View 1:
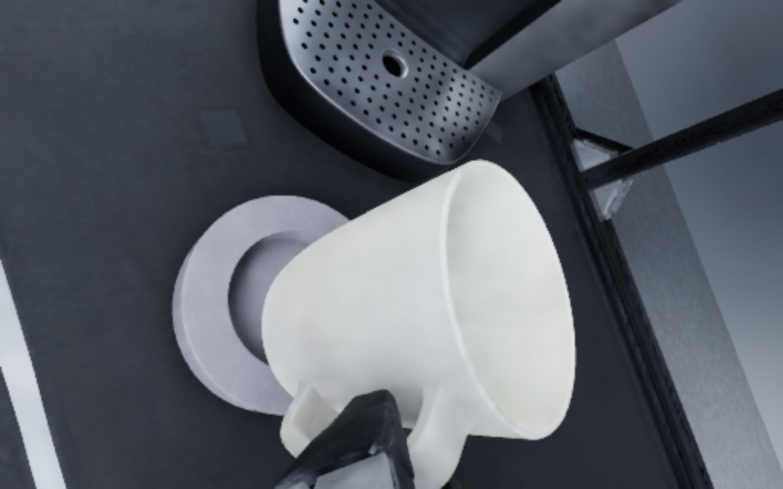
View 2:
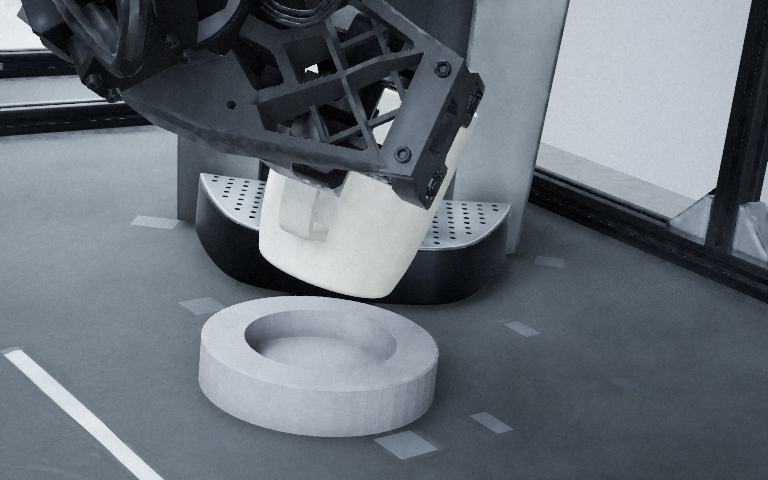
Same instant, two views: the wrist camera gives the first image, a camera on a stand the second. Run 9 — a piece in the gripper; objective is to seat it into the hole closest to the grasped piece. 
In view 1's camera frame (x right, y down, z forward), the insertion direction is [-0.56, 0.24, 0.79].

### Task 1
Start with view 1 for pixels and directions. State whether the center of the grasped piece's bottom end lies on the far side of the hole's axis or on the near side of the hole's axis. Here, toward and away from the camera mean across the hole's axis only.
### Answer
near side
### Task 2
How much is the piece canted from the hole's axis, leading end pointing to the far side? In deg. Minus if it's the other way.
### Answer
-15
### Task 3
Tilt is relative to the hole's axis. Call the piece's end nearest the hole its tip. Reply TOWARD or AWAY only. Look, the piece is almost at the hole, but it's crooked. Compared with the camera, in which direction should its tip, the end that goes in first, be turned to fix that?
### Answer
AWAY
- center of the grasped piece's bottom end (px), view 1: (322, 328)
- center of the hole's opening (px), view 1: (300, 298)
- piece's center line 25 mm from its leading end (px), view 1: (367, 320)
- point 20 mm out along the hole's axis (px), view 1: (317, 292)
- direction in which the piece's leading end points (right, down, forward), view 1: [-0.76, 0.25, 0.61]
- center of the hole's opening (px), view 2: (320, 338)
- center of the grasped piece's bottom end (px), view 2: (323, 272)
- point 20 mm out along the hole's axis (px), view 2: (324, 298)
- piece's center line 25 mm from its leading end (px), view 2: (342, 219)
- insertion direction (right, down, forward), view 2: [-0.10, 0.94, 0.32]
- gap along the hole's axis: 39.4 mm
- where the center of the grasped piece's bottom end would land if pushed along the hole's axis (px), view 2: (316, 355)
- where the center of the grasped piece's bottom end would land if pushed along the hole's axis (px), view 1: (286, 336)
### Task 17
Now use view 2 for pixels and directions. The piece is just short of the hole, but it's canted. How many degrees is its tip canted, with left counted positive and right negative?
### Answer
+14°
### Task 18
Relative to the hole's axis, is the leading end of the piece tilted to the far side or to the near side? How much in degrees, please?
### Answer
7 degrees to the near side
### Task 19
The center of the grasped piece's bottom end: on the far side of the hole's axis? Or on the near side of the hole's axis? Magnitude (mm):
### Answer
19.7 mm to the near side
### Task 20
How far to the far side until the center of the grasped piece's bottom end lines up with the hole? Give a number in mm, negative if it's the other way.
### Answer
19.7
